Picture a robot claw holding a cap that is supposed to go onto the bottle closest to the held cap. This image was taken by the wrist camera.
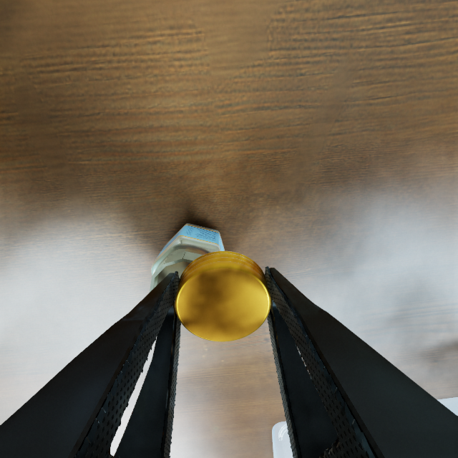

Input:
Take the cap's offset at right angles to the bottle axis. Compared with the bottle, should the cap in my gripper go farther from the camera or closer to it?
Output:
It should go farther from the camera.
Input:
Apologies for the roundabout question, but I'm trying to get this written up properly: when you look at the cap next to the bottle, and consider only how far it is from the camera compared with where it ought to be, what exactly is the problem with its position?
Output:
It's too close to the camera
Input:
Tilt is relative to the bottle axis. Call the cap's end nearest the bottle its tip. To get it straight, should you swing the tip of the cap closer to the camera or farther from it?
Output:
farther
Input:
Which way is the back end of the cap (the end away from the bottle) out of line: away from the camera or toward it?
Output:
Away from the camera
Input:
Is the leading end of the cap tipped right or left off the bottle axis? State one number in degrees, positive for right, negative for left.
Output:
-1
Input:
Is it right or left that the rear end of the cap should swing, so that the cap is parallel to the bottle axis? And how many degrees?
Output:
left, 1°
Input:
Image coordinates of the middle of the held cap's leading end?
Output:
(223,289)
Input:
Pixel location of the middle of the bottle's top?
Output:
(186,291)
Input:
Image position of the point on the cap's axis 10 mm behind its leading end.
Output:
(223,305)
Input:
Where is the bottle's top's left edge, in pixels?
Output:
(149,287)
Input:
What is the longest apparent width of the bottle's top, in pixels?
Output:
72 px
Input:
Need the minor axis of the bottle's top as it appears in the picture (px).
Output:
61 px
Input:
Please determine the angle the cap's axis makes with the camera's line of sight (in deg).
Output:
37°
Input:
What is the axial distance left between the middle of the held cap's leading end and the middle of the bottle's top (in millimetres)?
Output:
4.3 mm
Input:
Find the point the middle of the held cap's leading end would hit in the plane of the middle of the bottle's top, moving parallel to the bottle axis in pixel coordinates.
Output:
(223,284)
